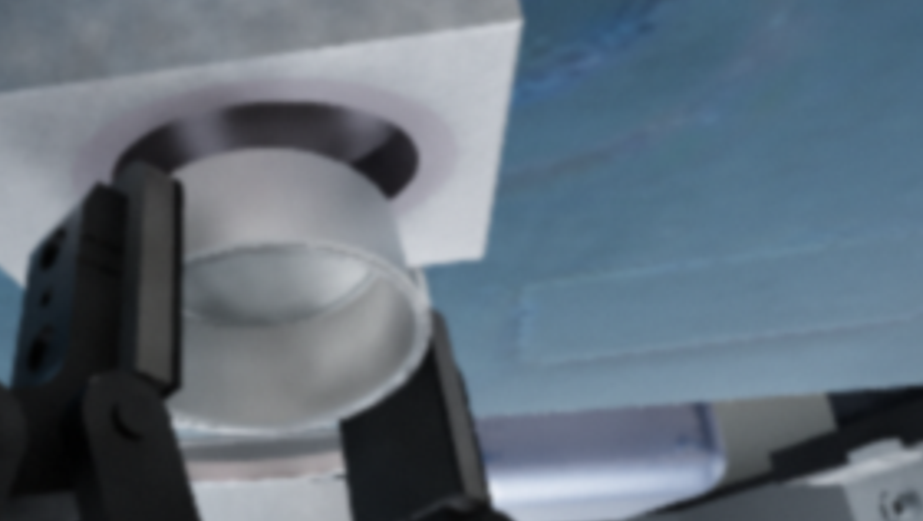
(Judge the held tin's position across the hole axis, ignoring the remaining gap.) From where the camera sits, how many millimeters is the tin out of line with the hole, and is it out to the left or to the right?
2.1 mm, to the left
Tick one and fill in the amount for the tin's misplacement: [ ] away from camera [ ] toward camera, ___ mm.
Away from camera, 10.5 mm
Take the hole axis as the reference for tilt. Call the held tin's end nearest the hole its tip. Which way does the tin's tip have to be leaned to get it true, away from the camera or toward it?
Toward
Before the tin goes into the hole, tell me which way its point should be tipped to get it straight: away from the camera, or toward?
Toward
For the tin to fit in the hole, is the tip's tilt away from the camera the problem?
Yes
